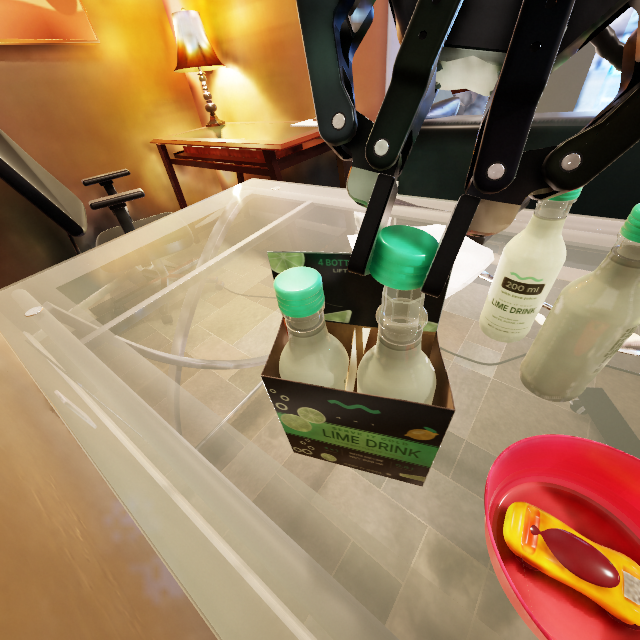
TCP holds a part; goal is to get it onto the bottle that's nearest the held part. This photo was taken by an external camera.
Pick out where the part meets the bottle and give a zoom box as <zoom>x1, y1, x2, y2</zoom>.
<zoom>340, 240, 450, 350</zoom>
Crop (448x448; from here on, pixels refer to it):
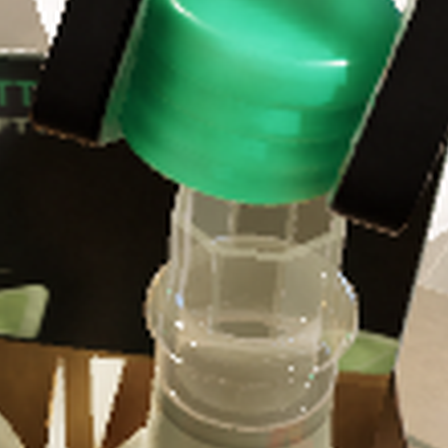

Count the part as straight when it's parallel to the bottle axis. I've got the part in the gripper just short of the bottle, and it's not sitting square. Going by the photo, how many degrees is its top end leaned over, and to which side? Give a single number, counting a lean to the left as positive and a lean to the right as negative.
-12°

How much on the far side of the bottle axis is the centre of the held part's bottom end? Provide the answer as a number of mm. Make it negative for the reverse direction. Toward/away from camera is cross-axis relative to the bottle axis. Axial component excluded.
-3.8

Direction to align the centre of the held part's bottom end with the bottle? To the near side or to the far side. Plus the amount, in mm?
3.8 mm to the far side
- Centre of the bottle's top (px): (259, 206)
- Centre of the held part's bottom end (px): (232, 134)
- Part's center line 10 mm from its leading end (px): (260, 54)
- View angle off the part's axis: 58°
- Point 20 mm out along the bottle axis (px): (274, 53)

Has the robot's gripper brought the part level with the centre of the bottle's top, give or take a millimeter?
No
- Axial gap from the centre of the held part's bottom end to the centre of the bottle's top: 12.2 mm
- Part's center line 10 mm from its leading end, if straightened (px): (239, 52)
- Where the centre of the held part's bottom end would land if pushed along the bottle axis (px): (226, 224)
